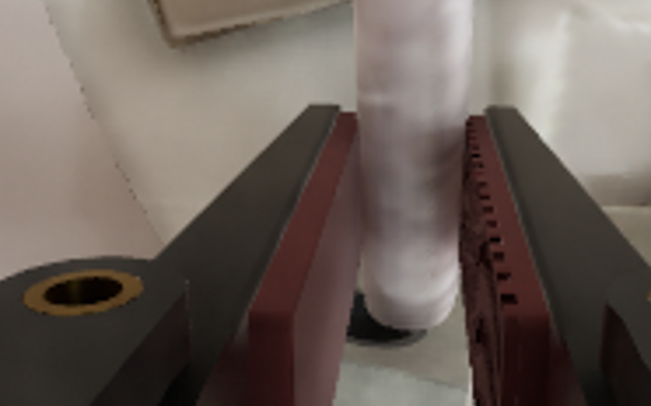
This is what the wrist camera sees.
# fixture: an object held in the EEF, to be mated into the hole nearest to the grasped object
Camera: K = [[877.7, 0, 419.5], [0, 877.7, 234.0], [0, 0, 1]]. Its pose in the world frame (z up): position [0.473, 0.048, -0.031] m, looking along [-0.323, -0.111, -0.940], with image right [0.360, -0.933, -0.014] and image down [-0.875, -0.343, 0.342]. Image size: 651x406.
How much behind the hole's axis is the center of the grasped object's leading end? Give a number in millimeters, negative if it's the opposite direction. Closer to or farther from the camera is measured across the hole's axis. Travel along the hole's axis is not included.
+0.4
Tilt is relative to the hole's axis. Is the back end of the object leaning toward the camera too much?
Yes
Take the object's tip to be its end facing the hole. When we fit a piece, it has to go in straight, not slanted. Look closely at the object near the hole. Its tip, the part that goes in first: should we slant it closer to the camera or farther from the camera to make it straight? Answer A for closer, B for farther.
A
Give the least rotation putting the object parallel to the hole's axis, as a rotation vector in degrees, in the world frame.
[-2, 16, -11]
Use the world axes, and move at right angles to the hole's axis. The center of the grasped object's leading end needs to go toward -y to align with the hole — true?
No
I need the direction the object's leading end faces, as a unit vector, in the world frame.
[-0.91, -0.33, -0.27]
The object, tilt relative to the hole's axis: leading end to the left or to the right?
Right
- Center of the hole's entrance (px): (363, 315)
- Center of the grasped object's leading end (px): (409, 301)
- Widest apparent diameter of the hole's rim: 106 px
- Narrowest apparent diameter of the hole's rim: 46 px
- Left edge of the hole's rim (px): (312, 303)
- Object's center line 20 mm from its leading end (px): (411, 195)
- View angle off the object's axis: 50 deg
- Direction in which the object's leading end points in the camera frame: [-0.02, 0.81, 0.58]
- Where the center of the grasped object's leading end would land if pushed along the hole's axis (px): (404, 323)
